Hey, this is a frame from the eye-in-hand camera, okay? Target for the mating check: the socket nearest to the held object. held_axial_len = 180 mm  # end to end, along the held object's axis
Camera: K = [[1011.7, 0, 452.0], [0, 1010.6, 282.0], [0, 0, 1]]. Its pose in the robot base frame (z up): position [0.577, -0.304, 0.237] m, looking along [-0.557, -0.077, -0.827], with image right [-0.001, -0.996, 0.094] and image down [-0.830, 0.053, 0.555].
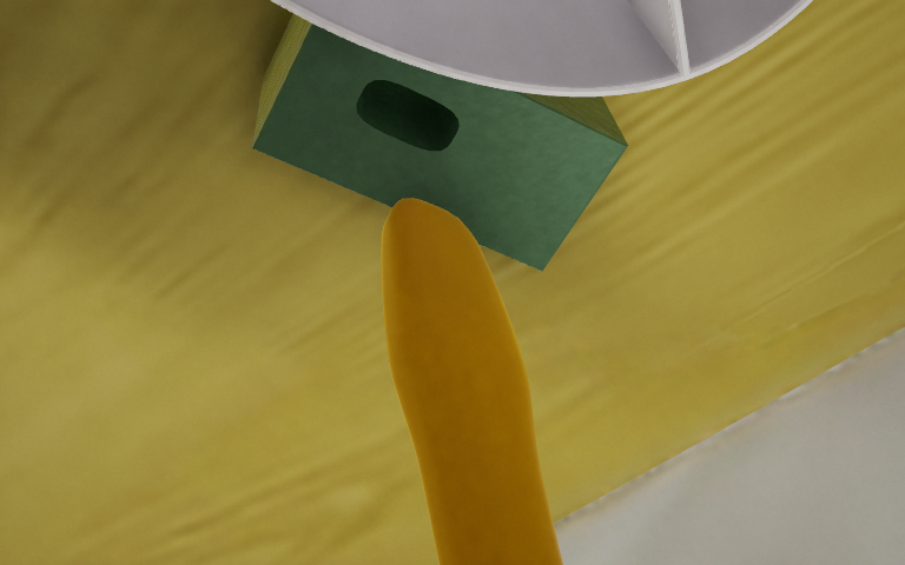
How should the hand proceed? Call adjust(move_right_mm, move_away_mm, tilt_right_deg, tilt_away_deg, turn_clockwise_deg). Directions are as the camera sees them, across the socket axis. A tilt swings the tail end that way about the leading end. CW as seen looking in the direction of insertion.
adjust(-0.6, -6.7, -2, -1, 0)
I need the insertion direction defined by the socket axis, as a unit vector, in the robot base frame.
[0.00, 0.00, -1.00]
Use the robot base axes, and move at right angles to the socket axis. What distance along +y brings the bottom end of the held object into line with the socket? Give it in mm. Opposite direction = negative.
1.3
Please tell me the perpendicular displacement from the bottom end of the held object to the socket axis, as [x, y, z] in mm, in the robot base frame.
[6.6, 1.3, 0.0]
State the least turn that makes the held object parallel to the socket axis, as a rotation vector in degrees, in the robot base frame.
[-2, 1, 0]
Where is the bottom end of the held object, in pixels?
(424, 212)
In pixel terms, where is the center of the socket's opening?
(408, 116)
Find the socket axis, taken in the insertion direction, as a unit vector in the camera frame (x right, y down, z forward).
[-0.09, -0.55, 0.83]
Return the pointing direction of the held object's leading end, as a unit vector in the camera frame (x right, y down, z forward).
[-0.13, -0.56, 0.82]
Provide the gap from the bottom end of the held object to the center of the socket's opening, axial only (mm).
29.7 mm
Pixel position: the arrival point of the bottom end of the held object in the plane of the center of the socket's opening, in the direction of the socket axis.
(415, 144)
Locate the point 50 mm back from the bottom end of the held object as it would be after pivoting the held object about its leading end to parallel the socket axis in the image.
(448, 378)
